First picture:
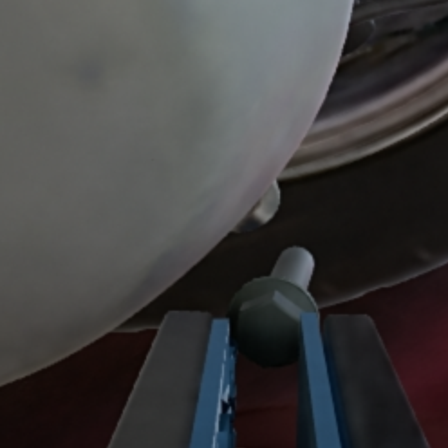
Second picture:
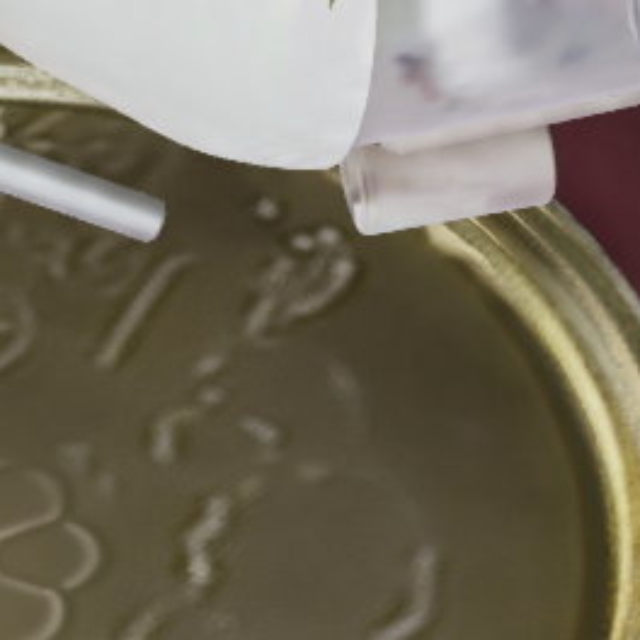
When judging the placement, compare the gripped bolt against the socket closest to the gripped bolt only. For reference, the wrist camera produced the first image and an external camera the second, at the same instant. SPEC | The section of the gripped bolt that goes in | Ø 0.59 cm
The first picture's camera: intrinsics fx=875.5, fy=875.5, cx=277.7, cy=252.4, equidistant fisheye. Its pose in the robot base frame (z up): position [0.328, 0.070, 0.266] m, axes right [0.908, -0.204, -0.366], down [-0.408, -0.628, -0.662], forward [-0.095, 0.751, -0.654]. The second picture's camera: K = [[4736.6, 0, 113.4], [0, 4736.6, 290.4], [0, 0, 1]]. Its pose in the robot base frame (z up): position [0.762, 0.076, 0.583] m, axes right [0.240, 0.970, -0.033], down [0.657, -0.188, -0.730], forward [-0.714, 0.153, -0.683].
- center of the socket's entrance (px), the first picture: (243, 203)
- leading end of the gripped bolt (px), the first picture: (296, 263)
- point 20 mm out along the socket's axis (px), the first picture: (262, 268)
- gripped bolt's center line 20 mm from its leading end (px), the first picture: (284, 293)
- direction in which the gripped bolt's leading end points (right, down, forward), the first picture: [0.11, -0.21, 0.97]
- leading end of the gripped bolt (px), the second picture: (155, 221)
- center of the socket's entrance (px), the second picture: (352, 180)
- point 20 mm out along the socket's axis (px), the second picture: (207, 207)
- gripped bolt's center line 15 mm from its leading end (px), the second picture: (56, 186)
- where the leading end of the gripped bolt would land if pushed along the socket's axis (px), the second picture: (367, 181)
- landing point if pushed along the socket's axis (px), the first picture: (263, 168)

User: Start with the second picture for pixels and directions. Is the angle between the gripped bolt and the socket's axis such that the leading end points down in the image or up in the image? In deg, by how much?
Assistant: 27° down

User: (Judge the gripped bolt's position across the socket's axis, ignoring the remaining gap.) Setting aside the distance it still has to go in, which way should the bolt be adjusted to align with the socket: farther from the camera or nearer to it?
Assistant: Farther

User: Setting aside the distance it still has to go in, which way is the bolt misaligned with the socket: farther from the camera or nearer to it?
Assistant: Nearer

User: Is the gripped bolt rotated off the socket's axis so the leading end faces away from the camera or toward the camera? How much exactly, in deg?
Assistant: 20° away
